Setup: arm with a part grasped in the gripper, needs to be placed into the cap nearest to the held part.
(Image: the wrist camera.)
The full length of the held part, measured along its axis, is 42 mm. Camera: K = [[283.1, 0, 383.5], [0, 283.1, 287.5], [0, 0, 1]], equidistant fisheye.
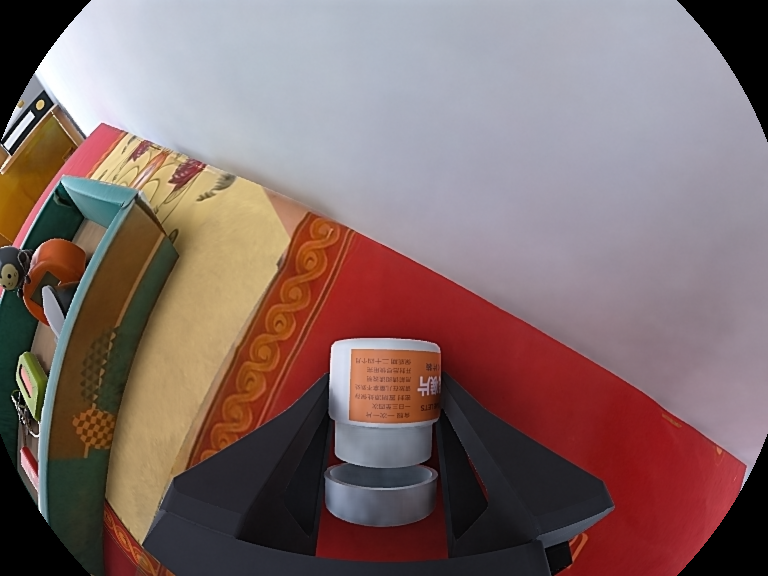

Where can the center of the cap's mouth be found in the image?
(381, 473)
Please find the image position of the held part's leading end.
(383, 453)
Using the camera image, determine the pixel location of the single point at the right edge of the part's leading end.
(430, 452)
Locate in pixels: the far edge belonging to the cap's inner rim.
(381, 462)
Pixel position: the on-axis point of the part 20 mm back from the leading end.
(384, 402)
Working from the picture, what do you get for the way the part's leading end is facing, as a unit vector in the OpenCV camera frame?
[-0.03, 0.95, -0.30]
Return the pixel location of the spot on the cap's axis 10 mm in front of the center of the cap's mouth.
(381, 448)
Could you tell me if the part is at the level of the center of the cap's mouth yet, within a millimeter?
no
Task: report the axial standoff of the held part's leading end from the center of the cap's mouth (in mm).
8.0
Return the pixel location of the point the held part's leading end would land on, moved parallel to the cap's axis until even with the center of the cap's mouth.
(382, 472)
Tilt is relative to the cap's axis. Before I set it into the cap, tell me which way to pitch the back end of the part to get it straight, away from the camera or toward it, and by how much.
Away from the camera by 4°
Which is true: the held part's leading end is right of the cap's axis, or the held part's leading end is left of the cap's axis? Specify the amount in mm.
0.6 mm right
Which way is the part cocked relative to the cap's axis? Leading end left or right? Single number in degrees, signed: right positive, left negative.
-1
